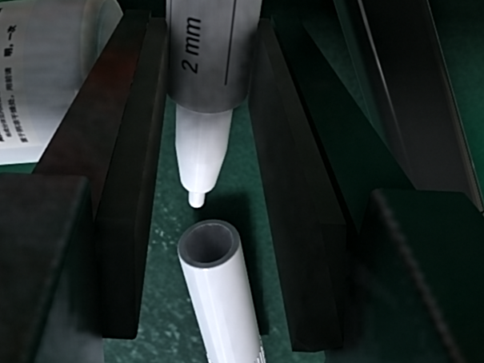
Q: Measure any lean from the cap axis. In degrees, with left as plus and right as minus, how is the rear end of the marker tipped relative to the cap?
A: -12°

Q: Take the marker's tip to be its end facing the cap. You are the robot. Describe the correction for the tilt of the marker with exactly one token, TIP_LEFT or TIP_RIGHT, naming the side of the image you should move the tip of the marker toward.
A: TIP_RIGHT

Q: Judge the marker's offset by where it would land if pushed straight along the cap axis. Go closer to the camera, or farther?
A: Farther.

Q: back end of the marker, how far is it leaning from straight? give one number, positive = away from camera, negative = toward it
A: -15°

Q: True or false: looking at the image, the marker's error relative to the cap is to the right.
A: False

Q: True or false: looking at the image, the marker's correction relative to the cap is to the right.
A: True
